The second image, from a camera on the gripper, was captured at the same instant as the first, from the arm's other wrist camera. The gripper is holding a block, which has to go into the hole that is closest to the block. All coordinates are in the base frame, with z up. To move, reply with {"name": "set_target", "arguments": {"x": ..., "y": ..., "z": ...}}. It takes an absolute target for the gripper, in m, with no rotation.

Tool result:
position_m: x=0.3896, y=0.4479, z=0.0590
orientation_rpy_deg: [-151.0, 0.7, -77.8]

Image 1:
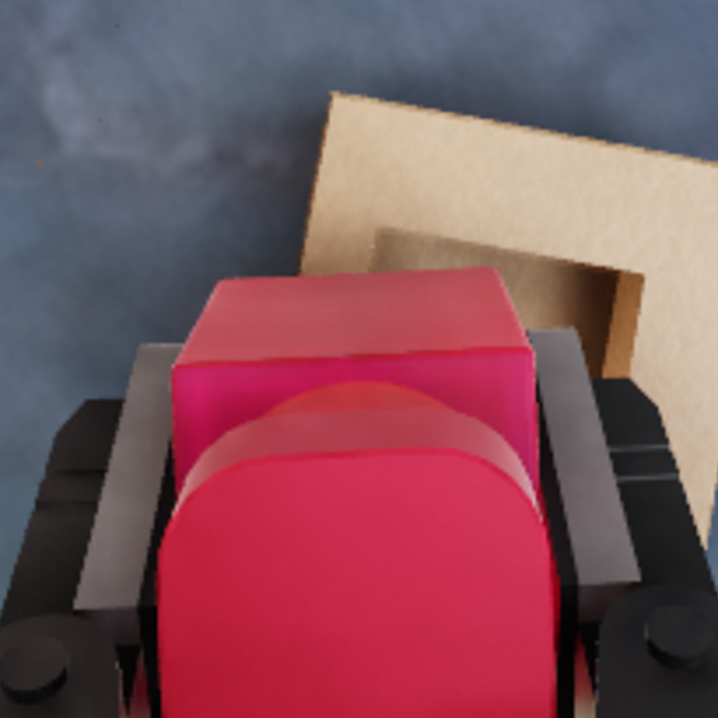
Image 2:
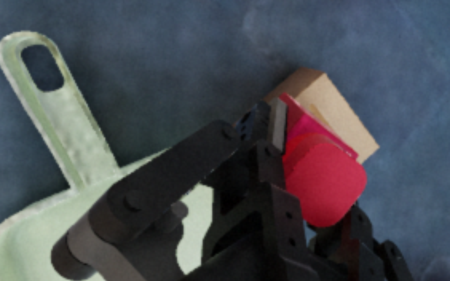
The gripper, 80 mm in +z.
{"name": "set_target", "arguments": {"x": 0.3896, "y": 0.4479, "z": 0.1390}}
